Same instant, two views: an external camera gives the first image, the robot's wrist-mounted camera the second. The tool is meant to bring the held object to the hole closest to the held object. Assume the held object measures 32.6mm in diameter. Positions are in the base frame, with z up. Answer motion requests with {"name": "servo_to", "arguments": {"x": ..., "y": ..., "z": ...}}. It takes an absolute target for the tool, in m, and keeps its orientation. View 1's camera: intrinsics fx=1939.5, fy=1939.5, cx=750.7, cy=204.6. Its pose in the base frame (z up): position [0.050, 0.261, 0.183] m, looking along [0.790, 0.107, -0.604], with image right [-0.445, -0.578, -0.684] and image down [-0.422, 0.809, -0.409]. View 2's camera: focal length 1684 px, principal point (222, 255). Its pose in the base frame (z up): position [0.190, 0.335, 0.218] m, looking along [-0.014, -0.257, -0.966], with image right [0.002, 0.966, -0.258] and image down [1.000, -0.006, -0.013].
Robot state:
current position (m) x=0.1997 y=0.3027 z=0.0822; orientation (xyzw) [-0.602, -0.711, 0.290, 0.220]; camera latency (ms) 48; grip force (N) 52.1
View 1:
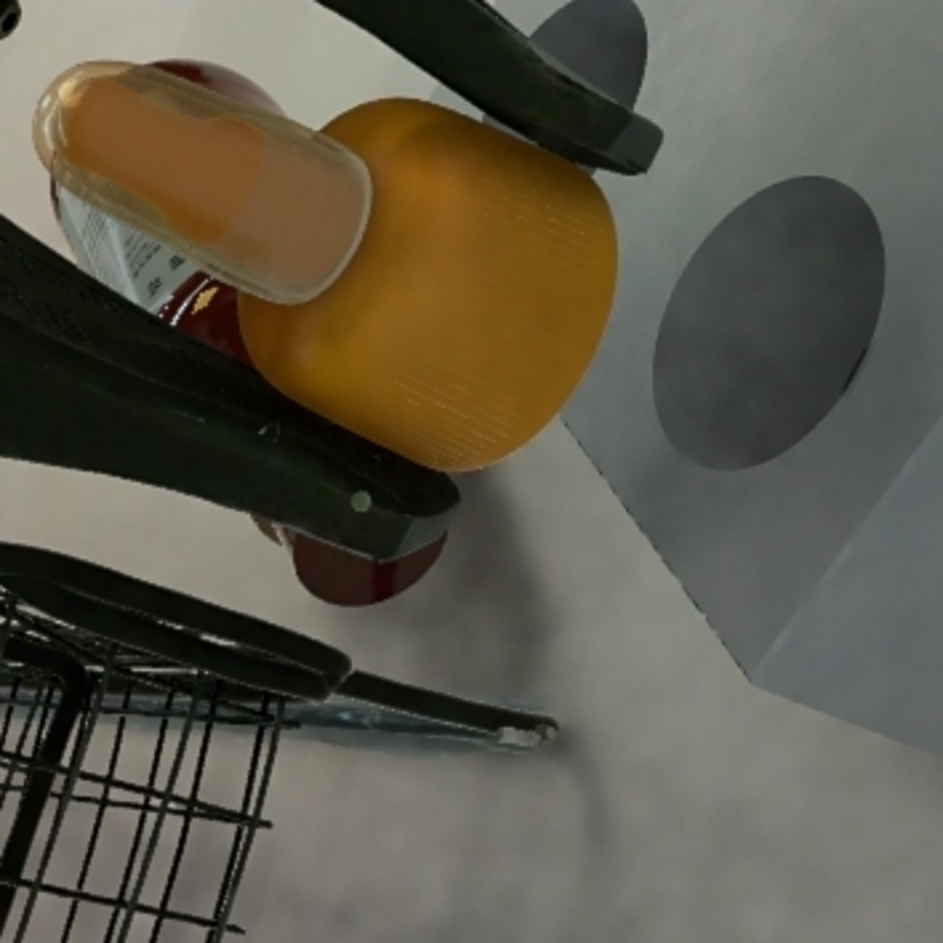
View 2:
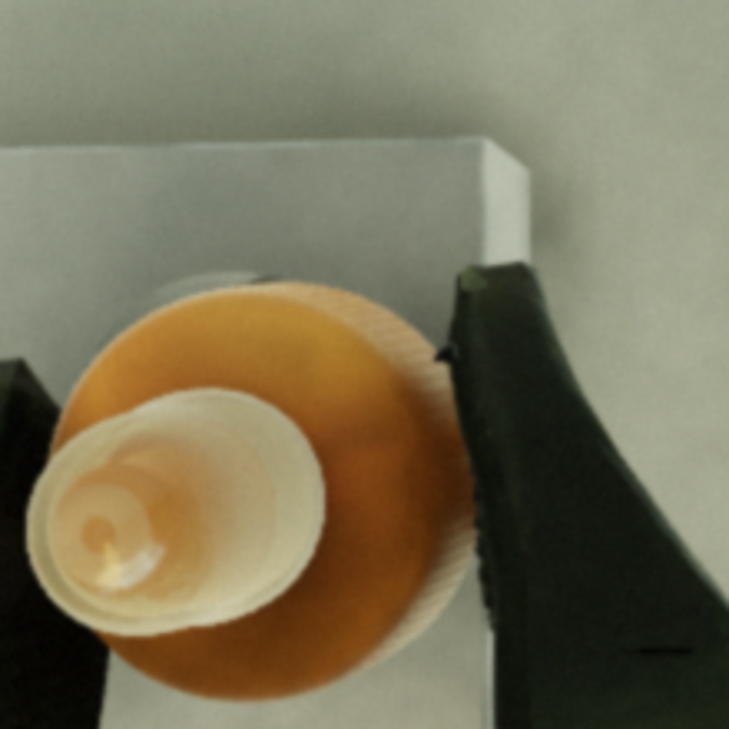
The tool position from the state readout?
x=0.1997 y=0.3027 z=0.0822
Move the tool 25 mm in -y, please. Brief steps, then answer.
Now at x=0.1997 y=0.3027 z=0.0822
Move by x=0.0000 y=-0.0250 z=0.0000
x: 0.1997 + 0.0000 = 0.1997
y: 0.3027 - 0.0250 = 0.2777
z: 0.0822 + 0.0000 = 0.0822
Final answer: {"name": "servo_to", "arguments": {"x": 0.1997, "y": 0.2777, "z": 0.0822}}
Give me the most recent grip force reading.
52.1 N
